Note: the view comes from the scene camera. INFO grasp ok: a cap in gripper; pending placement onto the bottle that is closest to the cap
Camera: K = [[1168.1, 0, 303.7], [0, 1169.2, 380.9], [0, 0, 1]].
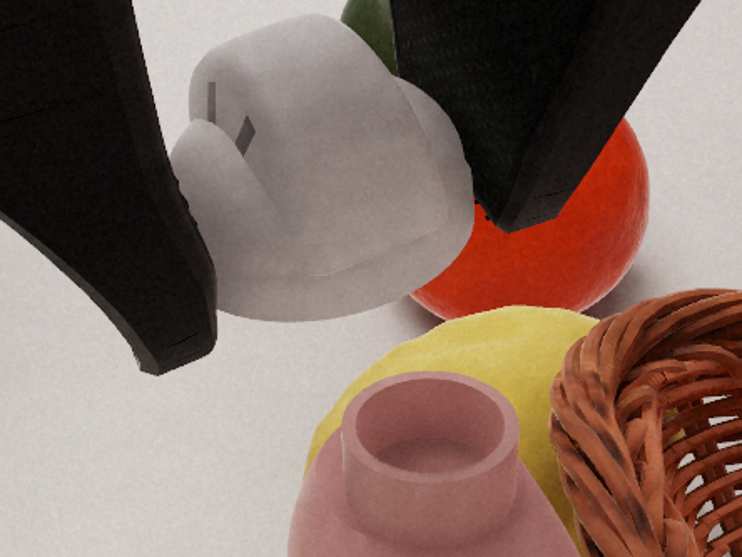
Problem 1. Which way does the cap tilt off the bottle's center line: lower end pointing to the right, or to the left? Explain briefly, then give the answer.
Lower end at [322, 233]
10 mm back along its center line: [304, 138]
If it were straight, that would be at [315, 133]
The difference has a component of 10.7 px to the left
At about 11.41 px/mm, that's 10.7 / 11.41 = 0.9 mm
Its upper end leans asin(0.9 / 10) = 5° that way, so its lower end points to the right
Final answer: right

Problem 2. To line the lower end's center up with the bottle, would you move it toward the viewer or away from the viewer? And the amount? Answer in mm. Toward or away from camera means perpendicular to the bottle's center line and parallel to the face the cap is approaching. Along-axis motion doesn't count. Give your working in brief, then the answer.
Lower end at [322, 233], bottle at [429, 423]
Gap along the axis ≈ 25.3 mm
Pushed straight on, it lands at [335, 441]
Its miss has a component of 15.6 px toward the viewer
Scale that way ≈ 6.01 px/mm
Offset = 15.6 / 6.01 = 2.6 mm
Final answer: away, 2.6 mm

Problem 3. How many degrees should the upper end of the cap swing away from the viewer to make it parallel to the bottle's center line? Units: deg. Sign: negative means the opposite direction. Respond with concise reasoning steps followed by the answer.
Lower end at [322, 233]
10 mm back along its center line: [304, 138]
If it were straight, that would be at [315, 133]
The difference has a component of 3.6 px toward the viewer
At about 5.02 px/mm, that's 3.6 / 5.02 = 0.7 mm
Its upper end leans asin(0.7 / 10) = 4° that way, so its lower end points away from the viewer
Final answer: 4
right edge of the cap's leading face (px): [474, 214]
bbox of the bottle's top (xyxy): [341, 370, 518, 482]
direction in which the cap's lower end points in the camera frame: [0.16, 0.74, 0.65]
